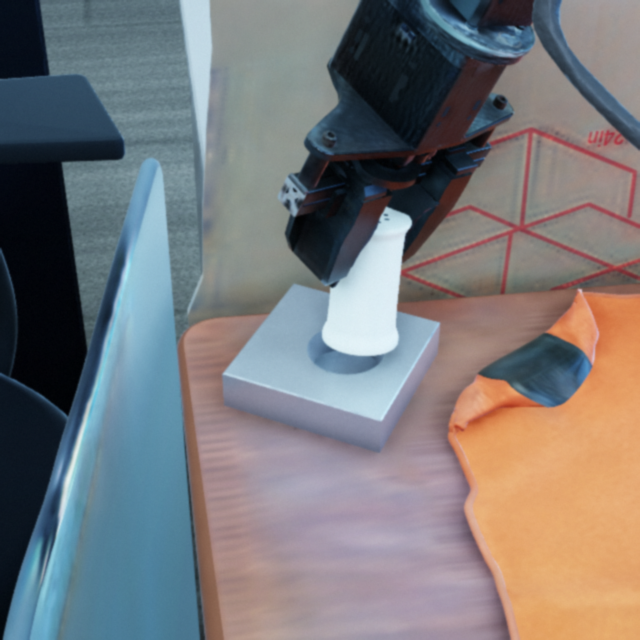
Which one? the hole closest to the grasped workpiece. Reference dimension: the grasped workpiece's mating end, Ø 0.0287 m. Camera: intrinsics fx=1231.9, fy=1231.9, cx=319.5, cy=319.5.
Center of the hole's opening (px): (346,349)
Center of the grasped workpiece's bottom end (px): (359,340)
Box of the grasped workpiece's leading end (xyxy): [321, 323, 397, 357]
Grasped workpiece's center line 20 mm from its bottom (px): (364,291)
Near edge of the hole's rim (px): (345,374)
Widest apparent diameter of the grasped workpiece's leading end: 76 px
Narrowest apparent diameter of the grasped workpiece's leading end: 33 px
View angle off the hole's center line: 51 degrees
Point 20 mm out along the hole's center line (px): (347,307)
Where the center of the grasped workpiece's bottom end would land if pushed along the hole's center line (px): (359,355)

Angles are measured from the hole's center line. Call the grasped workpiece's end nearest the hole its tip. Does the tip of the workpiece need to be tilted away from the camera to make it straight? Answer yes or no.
yes

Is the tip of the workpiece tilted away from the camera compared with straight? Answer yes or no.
no

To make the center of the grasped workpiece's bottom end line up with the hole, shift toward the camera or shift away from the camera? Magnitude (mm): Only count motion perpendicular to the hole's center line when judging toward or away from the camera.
Away, 4 mm

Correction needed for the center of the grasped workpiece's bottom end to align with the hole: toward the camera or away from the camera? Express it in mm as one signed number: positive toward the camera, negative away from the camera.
-4

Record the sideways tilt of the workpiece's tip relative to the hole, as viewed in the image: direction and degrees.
Left, 3°

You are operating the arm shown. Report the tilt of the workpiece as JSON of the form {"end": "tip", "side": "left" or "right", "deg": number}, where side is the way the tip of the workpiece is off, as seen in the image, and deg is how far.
{"end": "tip", "side": "left", "deg": 3}
